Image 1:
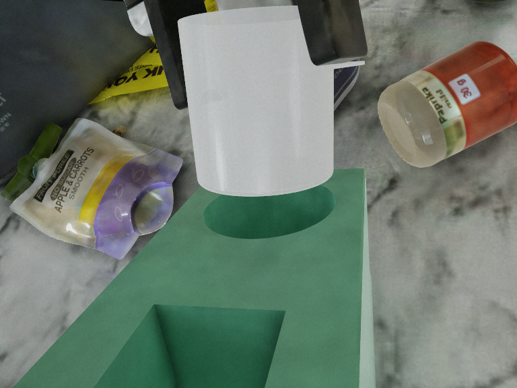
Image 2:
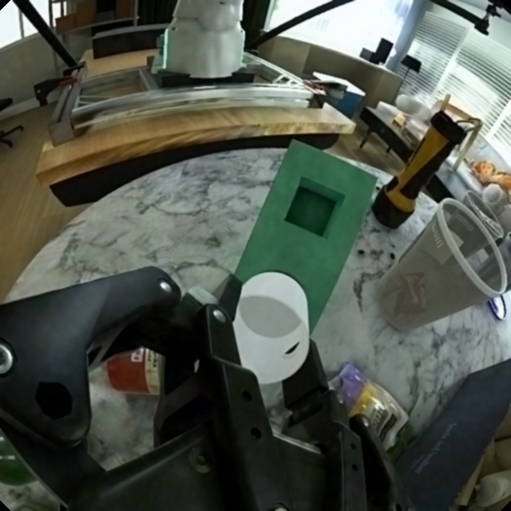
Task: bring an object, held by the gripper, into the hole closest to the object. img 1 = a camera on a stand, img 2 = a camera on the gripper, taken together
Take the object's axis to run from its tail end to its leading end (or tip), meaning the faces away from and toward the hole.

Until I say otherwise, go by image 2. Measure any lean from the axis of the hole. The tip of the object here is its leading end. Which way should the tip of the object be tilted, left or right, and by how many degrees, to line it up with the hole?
Left, 4 degrees
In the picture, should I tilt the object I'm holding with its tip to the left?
Yes
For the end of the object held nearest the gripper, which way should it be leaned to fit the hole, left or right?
right
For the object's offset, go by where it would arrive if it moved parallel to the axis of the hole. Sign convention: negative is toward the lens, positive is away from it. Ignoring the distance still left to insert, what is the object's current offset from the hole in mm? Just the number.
-1.9
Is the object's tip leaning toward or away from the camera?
It's leaning toward the camera.
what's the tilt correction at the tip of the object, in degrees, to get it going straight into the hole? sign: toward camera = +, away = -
-5°
